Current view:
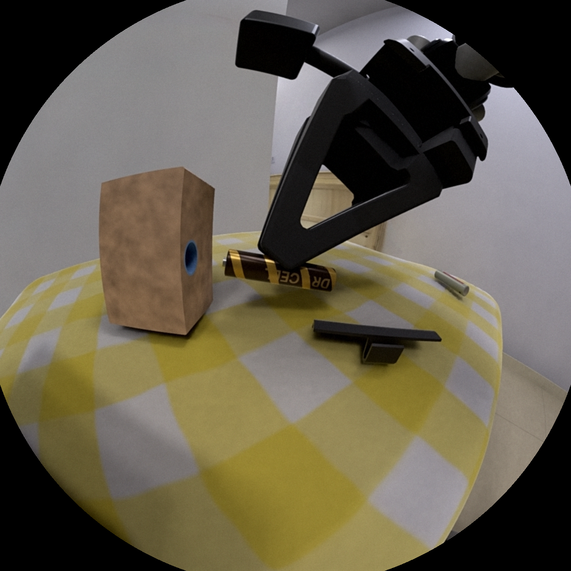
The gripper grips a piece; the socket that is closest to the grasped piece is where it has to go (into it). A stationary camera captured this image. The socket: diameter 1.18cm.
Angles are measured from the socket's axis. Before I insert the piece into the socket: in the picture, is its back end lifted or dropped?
Dropped
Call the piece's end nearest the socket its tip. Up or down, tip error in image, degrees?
Up 7°
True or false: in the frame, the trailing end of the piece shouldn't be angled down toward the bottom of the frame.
True
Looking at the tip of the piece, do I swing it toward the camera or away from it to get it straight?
Away
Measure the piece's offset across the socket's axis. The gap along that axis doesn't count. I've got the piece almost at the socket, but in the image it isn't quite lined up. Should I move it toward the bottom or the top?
top
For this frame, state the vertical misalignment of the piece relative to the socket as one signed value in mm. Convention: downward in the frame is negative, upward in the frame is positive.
-1.2 mm
